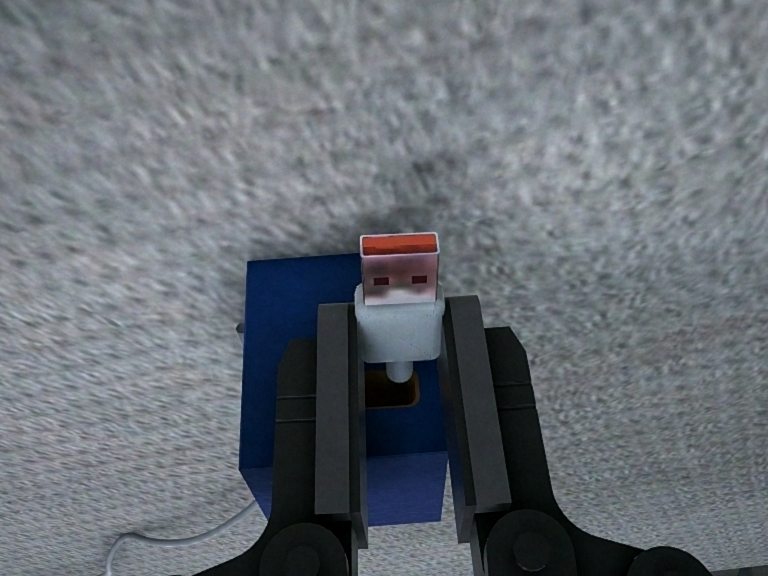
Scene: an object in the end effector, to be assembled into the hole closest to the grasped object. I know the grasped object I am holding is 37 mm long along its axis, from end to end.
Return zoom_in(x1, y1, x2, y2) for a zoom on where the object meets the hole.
zoom_in(250, 240, 550, 540)
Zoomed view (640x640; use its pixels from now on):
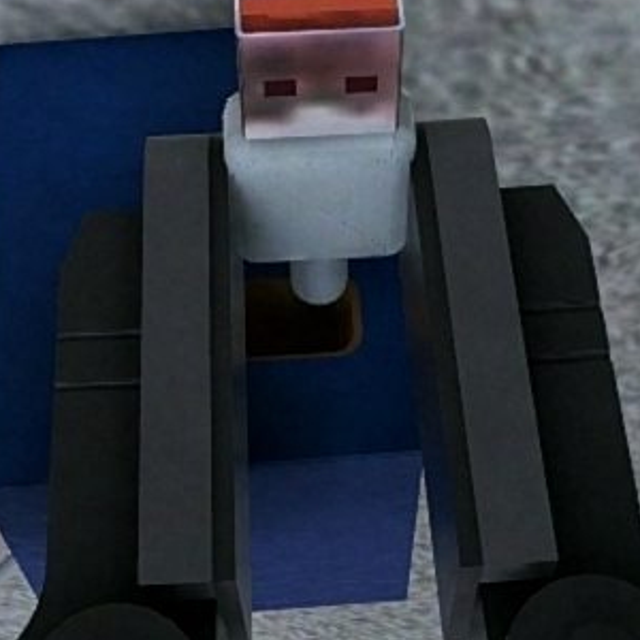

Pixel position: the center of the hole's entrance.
(268, 318)

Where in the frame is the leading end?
(318, 282)

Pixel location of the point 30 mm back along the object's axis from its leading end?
(318, 70)

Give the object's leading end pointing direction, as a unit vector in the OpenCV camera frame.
[0.02, 0.62, 0.78]

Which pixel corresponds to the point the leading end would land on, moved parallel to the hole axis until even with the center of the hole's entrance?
(319, 317)

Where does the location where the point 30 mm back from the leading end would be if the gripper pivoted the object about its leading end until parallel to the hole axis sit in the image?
(313, 99)

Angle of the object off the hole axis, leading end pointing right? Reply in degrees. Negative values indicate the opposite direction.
-1

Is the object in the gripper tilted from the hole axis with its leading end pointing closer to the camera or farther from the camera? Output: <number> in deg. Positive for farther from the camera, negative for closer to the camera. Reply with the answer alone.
-5
